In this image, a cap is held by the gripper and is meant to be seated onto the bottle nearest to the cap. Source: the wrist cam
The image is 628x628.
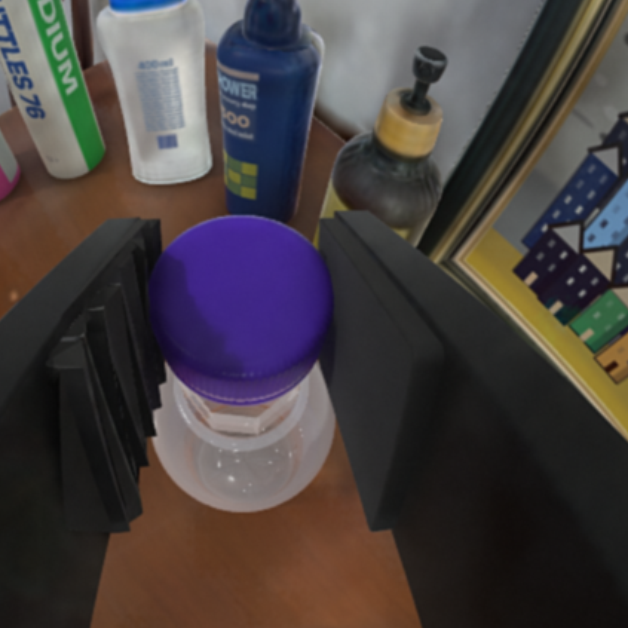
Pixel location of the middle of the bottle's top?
(239, 363)
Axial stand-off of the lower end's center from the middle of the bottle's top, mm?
4.9 mm
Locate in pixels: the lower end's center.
(241, 330)
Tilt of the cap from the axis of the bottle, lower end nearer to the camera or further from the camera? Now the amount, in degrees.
Nearer, 3°
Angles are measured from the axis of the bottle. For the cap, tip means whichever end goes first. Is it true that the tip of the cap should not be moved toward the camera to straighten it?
Yes
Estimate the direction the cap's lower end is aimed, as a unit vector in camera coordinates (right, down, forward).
[-0.01, 0.53, 0.85]
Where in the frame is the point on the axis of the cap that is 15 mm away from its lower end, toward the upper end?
(240, 289)
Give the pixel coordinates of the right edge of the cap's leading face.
(320, 327)
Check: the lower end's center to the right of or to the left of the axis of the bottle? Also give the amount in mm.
Right, 0.4 mm
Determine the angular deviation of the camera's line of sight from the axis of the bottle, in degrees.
18°
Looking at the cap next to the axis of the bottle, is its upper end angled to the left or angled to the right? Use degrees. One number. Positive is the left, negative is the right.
0
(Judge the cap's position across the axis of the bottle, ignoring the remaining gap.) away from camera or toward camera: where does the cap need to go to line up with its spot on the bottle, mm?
toward camera, 5.0 mm
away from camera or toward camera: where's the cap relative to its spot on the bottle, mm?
away from camera, 5.0 mm
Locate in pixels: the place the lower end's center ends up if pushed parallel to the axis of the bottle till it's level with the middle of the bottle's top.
(241, 339)
